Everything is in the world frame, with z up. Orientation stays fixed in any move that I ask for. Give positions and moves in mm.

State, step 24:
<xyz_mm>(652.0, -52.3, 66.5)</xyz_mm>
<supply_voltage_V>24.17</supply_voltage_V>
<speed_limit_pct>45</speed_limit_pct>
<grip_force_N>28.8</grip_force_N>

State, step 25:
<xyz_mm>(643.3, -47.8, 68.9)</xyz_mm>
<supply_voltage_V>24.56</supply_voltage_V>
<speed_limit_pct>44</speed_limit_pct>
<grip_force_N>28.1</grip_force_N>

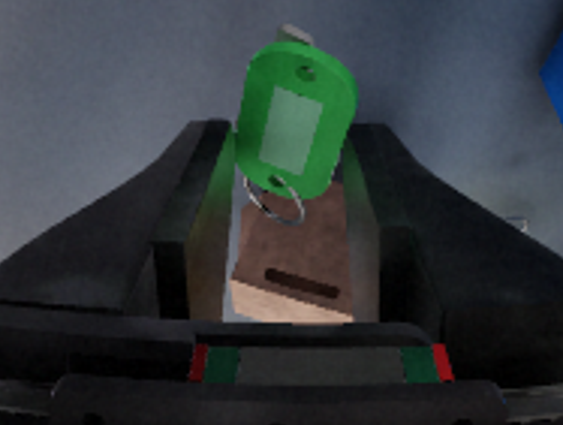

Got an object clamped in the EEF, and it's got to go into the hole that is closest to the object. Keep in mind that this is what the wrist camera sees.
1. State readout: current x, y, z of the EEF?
(643.3, -47.8, 68.9)
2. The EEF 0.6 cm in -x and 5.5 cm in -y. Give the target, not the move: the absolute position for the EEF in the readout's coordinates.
(637.3, -102.8, 68.9)
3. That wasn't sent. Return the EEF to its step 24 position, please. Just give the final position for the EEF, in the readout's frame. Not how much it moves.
(652.0, -52.3, 66.5)
